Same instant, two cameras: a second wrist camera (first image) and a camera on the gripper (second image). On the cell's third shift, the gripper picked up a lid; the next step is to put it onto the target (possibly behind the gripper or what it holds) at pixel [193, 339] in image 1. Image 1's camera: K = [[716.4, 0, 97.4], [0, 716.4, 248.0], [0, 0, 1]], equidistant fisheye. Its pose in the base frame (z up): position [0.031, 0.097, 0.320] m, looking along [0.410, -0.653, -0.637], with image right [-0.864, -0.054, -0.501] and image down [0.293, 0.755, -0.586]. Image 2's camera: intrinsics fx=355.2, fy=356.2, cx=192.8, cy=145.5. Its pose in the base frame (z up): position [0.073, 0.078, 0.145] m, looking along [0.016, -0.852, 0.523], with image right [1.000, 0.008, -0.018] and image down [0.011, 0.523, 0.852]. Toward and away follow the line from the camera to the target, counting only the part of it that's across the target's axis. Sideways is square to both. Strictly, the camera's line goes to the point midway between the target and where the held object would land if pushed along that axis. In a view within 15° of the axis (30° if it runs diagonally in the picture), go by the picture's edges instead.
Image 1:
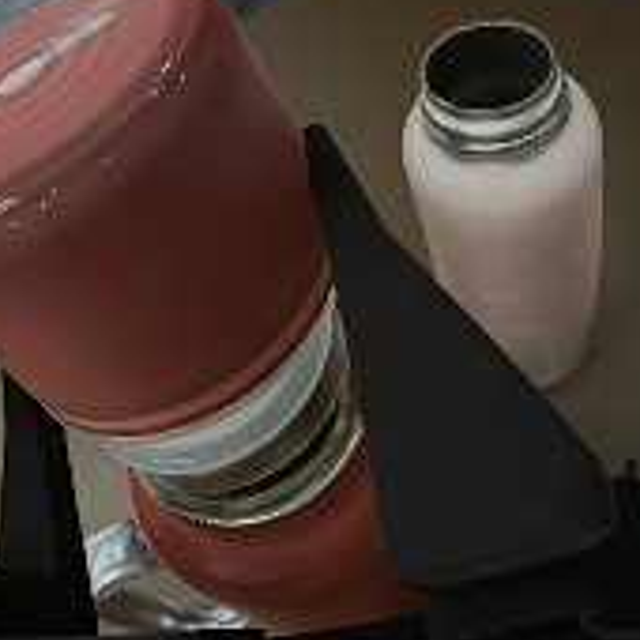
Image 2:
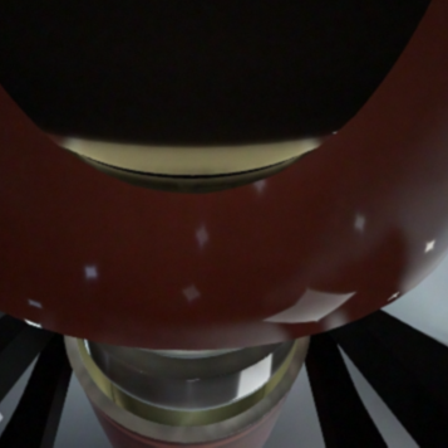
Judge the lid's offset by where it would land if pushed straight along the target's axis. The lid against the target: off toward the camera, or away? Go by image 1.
away
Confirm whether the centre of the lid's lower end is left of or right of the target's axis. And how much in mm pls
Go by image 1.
Right, 3 mm
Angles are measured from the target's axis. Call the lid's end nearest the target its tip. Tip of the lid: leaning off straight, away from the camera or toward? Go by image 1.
Toward
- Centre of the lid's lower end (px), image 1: (174, 286)
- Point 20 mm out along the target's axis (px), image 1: (143, 278)
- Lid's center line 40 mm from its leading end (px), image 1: (54, 122)
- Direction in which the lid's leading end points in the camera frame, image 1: [0.51, 0.64, 0.58]
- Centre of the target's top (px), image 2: (189, 290)
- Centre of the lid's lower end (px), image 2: (187, 290)
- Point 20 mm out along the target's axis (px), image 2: (188, 338)
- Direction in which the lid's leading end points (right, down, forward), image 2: [0.01, -0.81, -0.59]
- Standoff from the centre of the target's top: 9 mm
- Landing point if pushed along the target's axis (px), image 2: (188, 269)
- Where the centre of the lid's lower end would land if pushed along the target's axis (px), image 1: (193, 310)
